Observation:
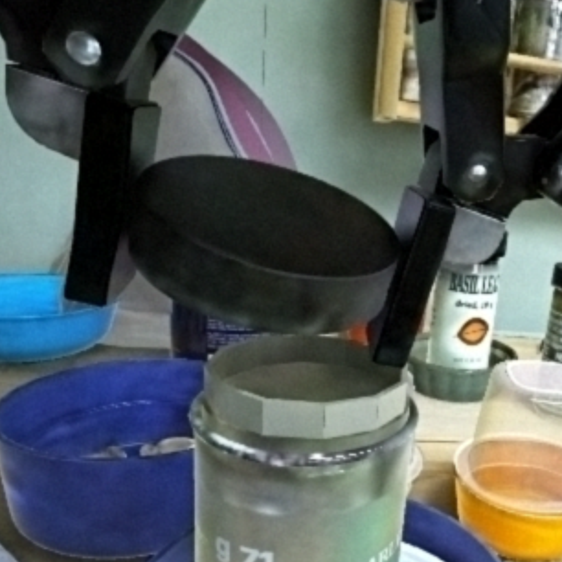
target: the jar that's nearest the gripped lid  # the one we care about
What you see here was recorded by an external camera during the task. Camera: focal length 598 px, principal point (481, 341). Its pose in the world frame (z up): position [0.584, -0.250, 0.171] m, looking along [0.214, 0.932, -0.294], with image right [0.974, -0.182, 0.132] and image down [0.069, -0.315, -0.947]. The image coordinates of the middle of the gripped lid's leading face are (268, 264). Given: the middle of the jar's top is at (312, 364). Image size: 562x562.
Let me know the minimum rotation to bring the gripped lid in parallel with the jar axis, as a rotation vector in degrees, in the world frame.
[-15, -12, 0]
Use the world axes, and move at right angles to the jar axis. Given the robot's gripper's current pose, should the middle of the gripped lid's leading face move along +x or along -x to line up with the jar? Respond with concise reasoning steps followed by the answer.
Move right ≈ 9.9 mm, along [1.00, 0.10, 0.00]
Move to the far side ≈ 0.9 mm, along [-0.10, 1.00, 0.00]
x: 9.9 × 1.0 + 0.9 × -0.1 = 9.8 mm
Answer: +x
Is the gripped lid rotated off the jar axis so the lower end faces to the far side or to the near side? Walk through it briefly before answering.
If it were straight, the gripped lid would be seen about 78° from end-on
It's seen about 62° from end-on
Its back end leans 78 - 62 = 16° to the near side, so its lower end points to the far side
Answer: far side
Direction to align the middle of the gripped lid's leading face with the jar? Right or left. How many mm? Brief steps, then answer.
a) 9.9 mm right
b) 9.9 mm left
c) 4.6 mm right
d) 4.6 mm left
Lower end at (268, 264), jar at (312, 364)
Gap along the axis ≈ 22.2 mm
Pushed straight on, it lands at (265, 364)
Its miss has a component of 47.1 px left
Scale that way ≈ 4.76 px/mm
Offset = 47.1 / 4.76 = 9.9 mm
Answer: a
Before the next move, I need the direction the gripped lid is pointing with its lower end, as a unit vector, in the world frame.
[-0.20, 0.26, -0.94]
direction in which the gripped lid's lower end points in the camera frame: [-0.37, 0.80, 0.48]
